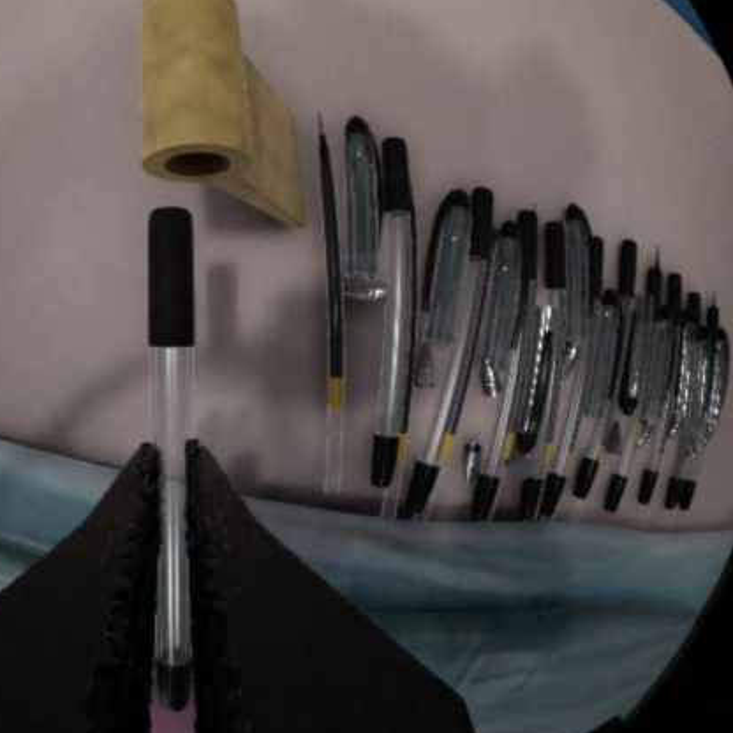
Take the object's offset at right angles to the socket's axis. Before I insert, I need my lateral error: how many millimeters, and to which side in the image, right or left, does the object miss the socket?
6.0 mm, left
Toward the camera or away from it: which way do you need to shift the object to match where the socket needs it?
Toward
